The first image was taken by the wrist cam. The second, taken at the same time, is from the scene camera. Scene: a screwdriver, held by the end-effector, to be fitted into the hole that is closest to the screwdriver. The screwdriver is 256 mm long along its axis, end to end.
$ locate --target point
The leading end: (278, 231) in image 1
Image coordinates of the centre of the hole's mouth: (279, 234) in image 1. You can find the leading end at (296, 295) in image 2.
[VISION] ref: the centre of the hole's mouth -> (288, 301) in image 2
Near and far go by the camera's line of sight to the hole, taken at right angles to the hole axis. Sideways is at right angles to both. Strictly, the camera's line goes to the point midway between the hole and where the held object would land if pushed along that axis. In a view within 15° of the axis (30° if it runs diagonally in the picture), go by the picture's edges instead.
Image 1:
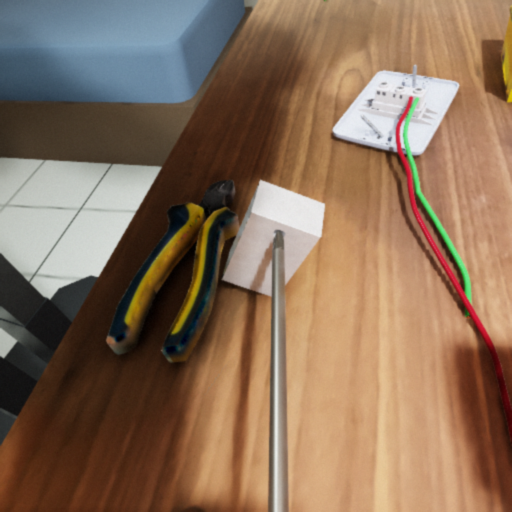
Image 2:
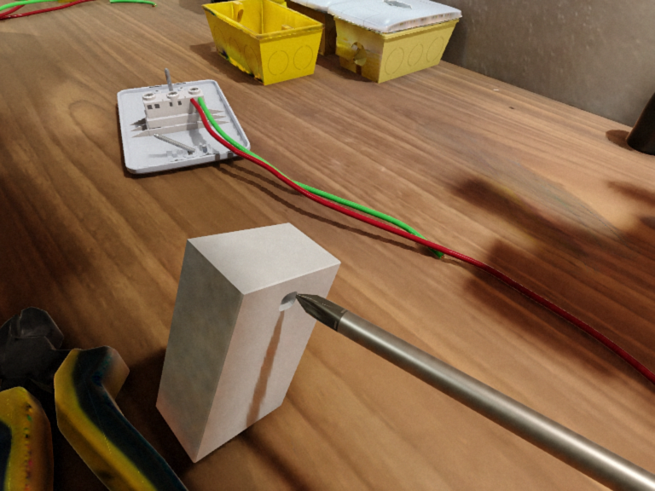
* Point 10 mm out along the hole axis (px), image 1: (276, 248)
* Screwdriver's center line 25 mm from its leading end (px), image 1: (278, 268)
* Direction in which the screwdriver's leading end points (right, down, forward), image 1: [0.04, -0.71, 0.71]
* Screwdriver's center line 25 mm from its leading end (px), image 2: (379, 341)
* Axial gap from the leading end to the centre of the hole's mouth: 3.1 mm
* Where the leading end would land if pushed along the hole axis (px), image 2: (289, 288)
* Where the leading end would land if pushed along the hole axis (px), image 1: (279, 227)

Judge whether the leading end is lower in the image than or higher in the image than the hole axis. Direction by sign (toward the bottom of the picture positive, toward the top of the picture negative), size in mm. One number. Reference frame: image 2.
-2.6

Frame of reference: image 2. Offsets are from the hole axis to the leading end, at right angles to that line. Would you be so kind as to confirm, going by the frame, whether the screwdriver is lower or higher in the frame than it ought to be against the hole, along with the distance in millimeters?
Higher, 2.6 mm

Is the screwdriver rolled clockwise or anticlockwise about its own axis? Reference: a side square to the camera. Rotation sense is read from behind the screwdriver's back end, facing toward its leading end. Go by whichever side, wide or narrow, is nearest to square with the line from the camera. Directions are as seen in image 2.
Anticlockwise

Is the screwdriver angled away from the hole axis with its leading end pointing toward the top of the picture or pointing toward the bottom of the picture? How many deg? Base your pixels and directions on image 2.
11° down

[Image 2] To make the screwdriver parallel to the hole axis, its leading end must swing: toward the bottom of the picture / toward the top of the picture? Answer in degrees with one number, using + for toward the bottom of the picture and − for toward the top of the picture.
-11

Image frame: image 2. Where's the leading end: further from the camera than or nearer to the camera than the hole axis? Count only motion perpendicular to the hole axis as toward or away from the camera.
Nearer

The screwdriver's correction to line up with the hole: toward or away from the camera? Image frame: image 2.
Away

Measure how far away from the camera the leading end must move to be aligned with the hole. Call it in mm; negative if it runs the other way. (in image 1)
5.2

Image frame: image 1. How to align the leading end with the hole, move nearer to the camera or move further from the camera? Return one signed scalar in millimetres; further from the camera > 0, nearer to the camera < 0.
5.2
